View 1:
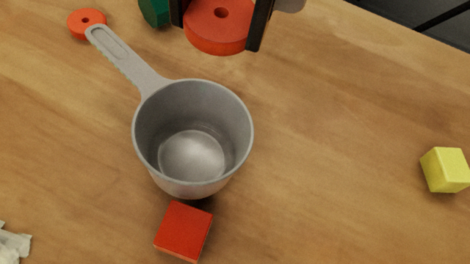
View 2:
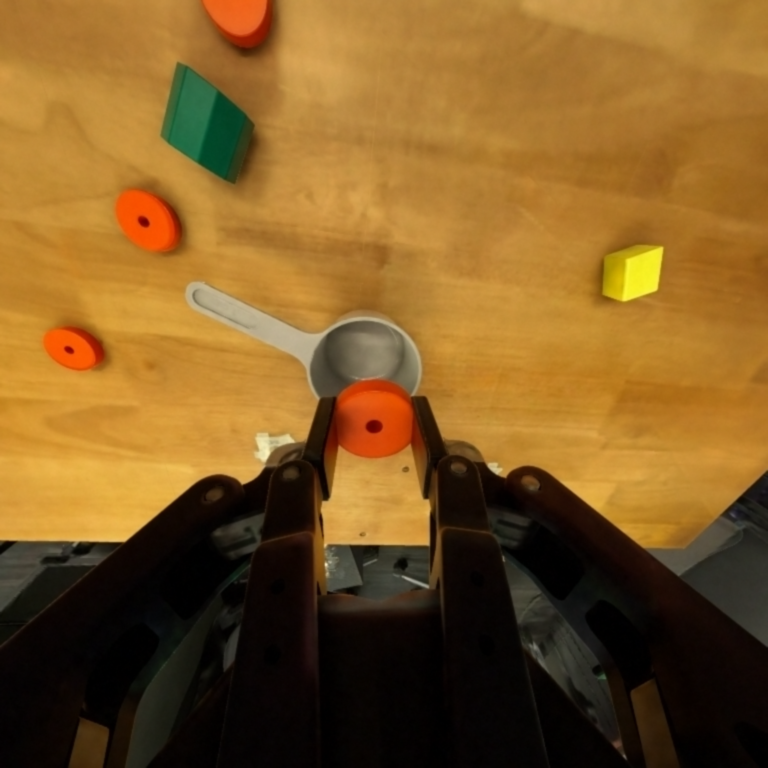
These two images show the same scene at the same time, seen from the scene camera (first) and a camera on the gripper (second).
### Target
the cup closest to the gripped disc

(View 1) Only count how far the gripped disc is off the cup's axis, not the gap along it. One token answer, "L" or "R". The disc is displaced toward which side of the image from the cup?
R
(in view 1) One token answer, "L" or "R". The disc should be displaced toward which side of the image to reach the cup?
L
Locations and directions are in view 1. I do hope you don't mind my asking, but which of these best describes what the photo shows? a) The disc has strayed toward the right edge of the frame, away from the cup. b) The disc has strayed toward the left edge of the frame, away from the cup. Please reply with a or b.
a
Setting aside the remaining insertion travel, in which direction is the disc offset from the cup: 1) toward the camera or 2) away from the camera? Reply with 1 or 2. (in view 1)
2
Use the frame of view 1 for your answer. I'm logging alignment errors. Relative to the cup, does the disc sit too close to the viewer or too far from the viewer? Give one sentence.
It sits too far from the viewer.
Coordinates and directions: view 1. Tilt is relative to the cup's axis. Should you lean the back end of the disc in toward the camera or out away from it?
away
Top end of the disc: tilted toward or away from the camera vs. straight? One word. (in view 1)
toward
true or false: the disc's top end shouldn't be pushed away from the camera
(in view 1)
false
